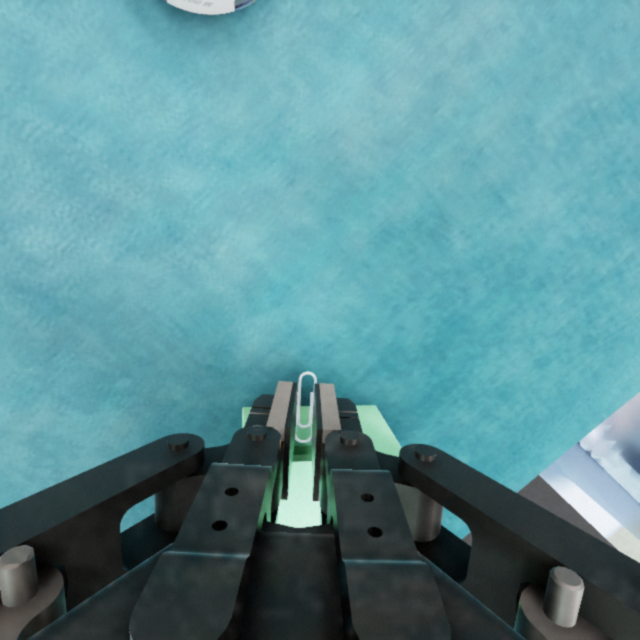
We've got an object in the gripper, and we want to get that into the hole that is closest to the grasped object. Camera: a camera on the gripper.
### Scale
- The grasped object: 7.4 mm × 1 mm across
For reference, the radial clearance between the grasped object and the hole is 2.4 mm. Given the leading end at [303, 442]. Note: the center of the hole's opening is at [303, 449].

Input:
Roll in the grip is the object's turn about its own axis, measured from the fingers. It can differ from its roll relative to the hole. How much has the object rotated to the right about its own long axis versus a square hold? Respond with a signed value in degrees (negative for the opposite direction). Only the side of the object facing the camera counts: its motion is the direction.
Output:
+1
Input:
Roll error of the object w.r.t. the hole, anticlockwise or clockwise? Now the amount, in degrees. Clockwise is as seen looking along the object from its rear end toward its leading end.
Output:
Clockwise, 8°
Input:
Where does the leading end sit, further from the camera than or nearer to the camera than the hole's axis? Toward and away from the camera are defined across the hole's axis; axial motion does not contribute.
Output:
Further
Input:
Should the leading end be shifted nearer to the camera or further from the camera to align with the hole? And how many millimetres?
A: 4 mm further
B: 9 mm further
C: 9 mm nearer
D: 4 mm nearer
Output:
D
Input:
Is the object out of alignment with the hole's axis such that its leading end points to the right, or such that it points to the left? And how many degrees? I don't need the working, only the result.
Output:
Right, 1°
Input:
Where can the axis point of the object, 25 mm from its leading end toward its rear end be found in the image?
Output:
[306, 379]
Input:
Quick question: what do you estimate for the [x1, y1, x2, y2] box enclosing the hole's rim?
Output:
[286, 445, 321, 455]
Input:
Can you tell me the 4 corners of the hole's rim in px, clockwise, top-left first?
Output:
[286, 446], [319, 445], [321, 454], [287, 455]
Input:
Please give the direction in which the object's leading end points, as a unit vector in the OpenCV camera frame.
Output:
[-0.06, 0.96, 0.27]
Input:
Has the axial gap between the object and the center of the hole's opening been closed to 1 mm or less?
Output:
Yes
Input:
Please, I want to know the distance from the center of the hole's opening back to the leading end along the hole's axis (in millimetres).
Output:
1 mm
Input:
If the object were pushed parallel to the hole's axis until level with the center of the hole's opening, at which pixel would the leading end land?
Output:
[303, 444]
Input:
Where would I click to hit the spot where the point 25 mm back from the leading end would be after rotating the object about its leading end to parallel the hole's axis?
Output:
[307, 379]
